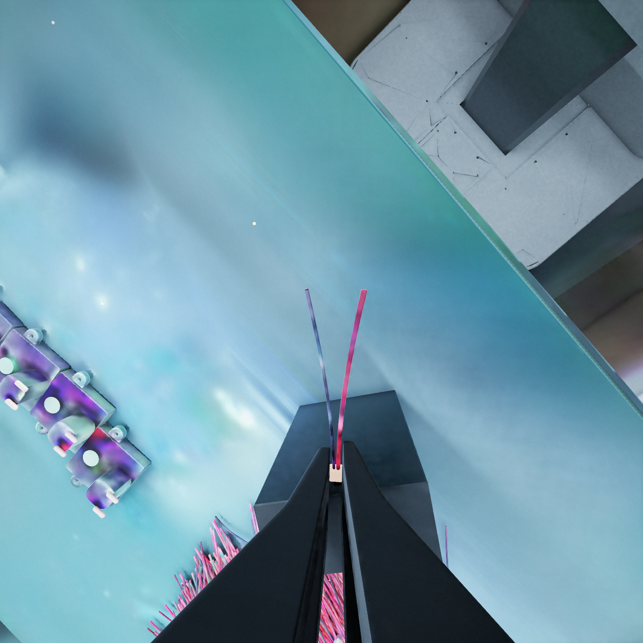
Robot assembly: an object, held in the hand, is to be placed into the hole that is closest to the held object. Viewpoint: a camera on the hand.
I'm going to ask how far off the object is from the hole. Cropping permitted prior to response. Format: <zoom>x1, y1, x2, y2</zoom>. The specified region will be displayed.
<zoom>260, 400, 390, 530</zoom>
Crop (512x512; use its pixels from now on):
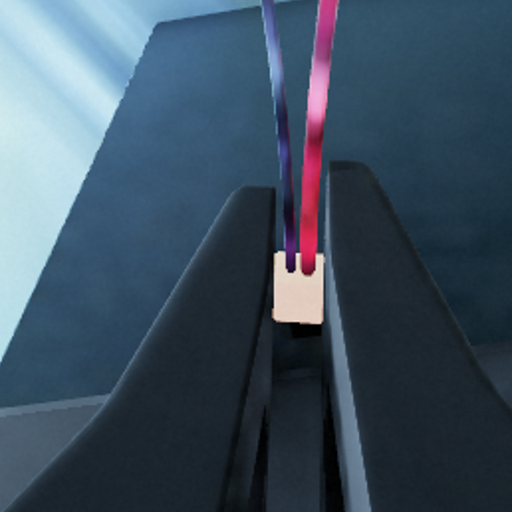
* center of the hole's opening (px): (331, 309)
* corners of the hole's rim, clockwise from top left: (285, 293), (381, 279), (381, 327), (279, 341)
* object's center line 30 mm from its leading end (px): (302, 84)
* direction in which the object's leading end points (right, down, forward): [0.02, 0.79, 0.61]
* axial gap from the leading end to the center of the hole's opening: 1.0 mm
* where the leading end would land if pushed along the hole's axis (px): (301, 317)
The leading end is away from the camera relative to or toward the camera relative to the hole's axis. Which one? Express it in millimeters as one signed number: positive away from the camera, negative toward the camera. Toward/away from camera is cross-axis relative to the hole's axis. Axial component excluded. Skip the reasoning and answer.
-0.2
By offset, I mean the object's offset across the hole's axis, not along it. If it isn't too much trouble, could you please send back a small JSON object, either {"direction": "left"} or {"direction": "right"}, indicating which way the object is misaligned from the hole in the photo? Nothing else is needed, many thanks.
{"direction": "left"}
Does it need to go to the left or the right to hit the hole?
right
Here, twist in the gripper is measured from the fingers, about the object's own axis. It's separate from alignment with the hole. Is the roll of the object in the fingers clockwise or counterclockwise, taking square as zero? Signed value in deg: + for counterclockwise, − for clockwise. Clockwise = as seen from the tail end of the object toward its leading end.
-1
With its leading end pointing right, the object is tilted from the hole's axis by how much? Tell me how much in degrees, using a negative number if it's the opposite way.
-7
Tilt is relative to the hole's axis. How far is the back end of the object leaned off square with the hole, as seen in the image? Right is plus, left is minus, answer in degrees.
7°
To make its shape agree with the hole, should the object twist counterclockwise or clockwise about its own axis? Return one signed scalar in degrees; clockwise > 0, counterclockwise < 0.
-3
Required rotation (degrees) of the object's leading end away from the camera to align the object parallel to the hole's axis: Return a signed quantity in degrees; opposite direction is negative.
-33
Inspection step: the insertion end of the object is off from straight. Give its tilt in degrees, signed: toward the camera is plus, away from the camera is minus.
-33°
